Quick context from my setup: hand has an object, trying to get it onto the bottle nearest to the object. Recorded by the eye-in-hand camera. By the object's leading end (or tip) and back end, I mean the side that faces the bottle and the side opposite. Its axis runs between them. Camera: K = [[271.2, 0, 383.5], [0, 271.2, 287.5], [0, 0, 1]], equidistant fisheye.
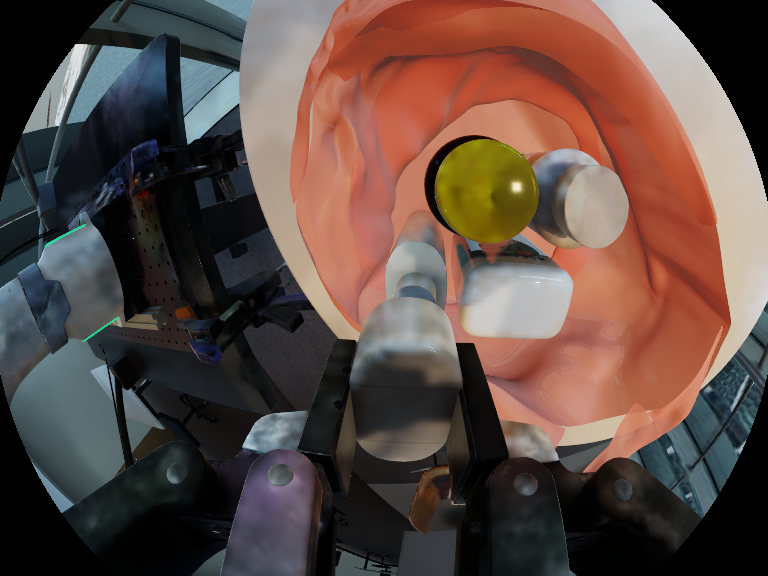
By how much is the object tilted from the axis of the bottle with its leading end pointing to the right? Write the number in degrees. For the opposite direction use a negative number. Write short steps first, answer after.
Leading end at [404, 365]
20 mm back along its center line: [403, 416]
If it were straight, that would be at [396, 417]
The difference has a component of 7.2 px to the right
At about 4.11 px/mm, that's 7.2 / 4.11 = 1.8 mm
Its back end leans asin(1.8 / 20) = 5° that way, so its leading end points to the left
Answer: -5
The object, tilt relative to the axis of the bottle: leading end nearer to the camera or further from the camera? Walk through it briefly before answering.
Leading end at [404, 365]
20 mm back along its center line: [403, 416]
If it were straight, that would be at [396, 417]
The difference has a component of 1.7 px nearer to the camera
At about 2.43 px/mm, that's 1.7 / 2.43 = 0.7 mm
Its back end leans asin(0.7 / 20) = 2° that way, so its leading end points further from the camera
Answer: further
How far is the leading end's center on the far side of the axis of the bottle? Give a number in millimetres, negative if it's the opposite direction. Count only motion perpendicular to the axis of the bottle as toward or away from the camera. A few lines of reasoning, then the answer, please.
Leading end at [404, 365], bottle at [413, 305]
Gap along the axis ≈ 34.4 mm
Pushed straight on, it lands at [413, 309]
Its miss has a component of 3.6 px further from the camera
Scale that way ≈ 2.16 px/mm
Offset = 3.6 / 2.16 = 1.7 mm
Answer: 1.7
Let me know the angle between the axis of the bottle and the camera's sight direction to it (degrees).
29
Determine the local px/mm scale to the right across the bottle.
2.5
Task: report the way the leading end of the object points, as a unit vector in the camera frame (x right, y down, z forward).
[0.07, -0.40, 0.91]
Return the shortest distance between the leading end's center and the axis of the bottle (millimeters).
1.7
